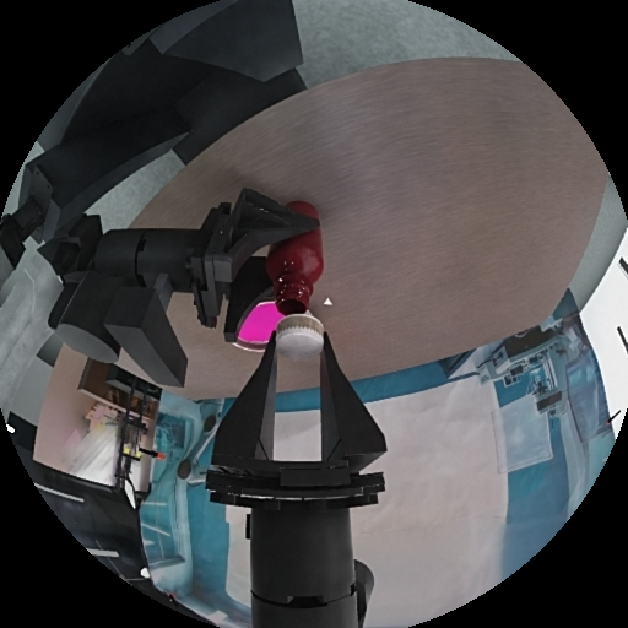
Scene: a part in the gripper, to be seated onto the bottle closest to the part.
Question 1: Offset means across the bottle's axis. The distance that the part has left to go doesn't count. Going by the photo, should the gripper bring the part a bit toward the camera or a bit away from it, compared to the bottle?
A bit away from the camera, 15 mm.
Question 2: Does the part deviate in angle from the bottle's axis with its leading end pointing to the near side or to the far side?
far side
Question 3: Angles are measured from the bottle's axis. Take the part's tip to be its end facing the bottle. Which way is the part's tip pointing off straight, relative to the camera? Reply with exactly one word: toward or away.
away
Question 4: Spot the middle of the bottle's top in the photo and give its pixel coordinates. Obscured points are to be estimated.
[291, 308]
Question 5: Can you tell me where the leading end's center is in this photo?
[299, 329]
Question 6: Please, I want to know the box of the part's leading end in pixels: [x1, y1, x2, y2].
[276, 313, 323, 342]
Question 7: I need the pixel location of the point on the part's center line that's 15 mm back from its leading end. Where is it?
[298, 348]
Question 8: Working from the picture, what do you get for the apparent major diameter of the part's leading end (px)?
47 px
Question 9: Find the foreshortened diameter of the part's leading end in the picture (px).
29 px
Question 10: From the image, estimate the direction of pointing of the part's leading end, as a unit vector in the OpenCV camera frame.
[-0.01, -0.74, 0.68]
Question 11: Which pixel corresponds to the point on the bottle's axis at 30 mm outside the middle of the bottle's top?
[290, 342]
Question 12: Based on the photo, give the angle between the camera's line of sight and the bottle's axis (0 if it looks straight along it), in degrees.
52°
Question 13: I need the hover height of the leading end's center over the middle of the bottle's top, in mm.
28 mm
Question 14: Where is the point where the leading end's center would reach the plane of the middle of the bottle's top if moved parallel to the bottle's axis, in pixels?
[300, 296]
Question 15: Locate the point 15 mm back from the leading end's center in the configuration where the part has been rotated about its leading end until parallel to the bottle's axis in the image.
[299, 350]
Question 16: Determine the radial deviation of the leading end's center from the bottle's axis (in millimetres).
16 mm
